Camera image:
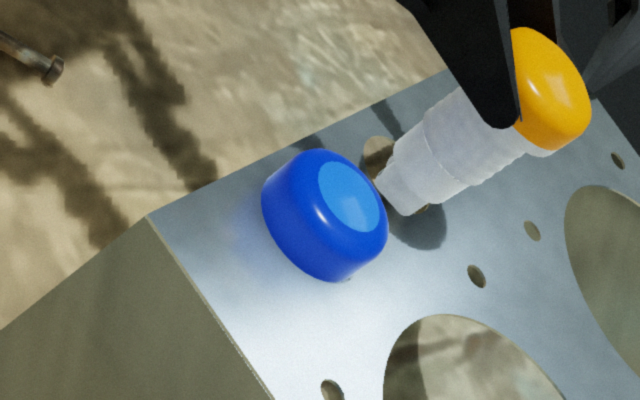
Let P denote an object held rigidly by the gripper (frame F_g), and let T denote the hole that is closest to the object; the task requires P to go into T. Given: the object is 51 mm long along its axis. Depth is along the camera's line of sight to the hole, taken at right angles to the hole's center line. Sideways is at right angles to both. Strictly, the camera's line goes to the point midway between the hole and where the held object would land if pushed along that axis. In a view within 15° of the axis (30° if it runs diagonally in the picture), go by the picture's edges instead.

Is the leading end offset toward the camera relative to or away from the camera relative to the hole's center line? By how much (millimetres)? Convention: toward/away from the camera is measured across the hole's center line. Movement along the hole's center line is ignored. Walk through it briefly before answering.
Leading end at [394, 189], hole at [397, 174]
Gap along the axis ≈ 0.4 mm
Pushed straight in, it lands at [393, 190]
Its miss has a component of 12.5 px toward the camera
Scale that way ≈ 2.23 px/mm
Offset = 12.5 / 2.23 = 5.6 mm
So: 5.6 mm toward
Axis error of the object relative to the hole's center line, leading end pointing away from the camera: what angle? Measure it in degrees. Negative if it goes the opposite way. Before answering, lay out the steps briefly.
If it were straight, the object would be seen about 58° from end-on
It's seen about 58° from end-on
Its back end leans 58 - 58 = 0°
So: 0
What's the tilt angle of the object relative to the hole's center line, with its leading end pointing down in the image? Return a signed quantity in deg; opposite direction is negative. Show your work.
Leading end at [394, 189]
50 mm back along its center line: [557, 72]
If it were straight, that would be at [556, 68]
The difference has a component of 4.3 px down in the image
At about 4.73 px/mm, that's 4.3 / 4.73 = 0.9 mm
Its back end leans asin(0.9 / 50) = 1° that way, so its leading end points up in the image
So: -1
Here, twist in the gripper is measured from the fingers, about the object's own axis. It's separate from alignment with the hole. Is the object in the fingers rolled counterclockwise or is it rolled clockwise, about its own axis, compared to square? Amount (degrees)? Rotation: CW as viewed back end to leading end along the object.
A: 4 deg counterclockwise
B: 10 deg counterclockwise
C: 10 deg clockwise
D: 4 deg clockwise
B
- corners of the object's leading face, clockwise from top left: [387, 157], [419, 193], [401, 221], [368, 185]
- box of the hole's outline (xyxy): [363, 135, 430, 214]
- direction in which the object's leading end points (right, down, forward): [-0.66, 0.49, 0.57]
